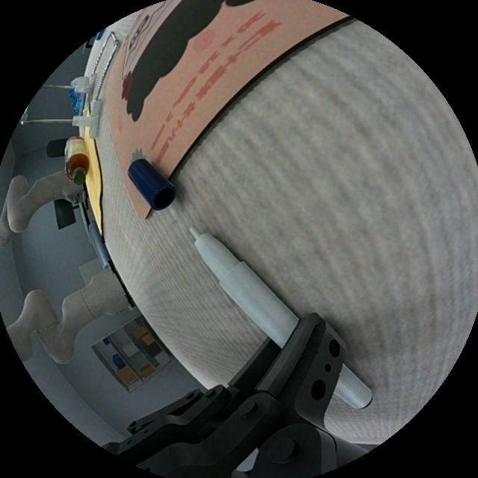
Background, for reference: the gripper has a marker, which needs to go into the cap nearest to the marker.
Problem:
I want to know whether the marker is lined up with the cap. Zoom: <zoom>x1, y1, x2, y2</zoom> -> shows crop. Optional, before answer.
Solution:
<zoom>120, 170, 250, 300</zoom>
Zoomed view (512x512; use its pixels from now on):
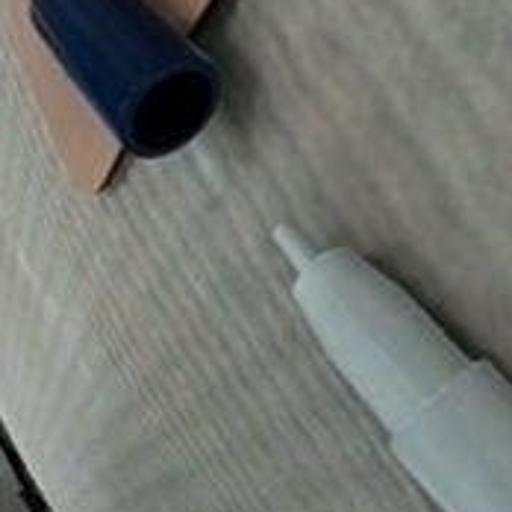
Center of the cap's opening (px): (172, 110)
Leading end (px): (283, 228)
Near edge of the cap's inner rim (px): (151, 87)
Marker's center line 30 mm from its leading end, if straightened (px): (471, 417)
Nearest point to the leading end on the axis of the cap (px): (267, 212)
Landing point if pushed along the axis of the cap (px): (191, 130)

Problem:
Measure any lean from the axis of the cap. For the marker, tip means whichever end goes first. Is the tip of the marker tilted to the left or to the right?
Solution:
The tip is tilted to the right.

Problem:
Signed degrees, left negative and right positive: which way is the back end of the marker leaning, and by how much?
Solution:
-3.1°

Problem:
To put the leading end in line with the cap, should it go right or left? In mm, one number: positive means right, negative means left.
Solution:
-0.1

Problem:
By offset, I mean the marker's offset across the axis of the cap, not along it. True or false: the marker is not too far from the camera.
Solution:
False

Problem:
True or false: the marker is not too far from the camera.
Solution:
False
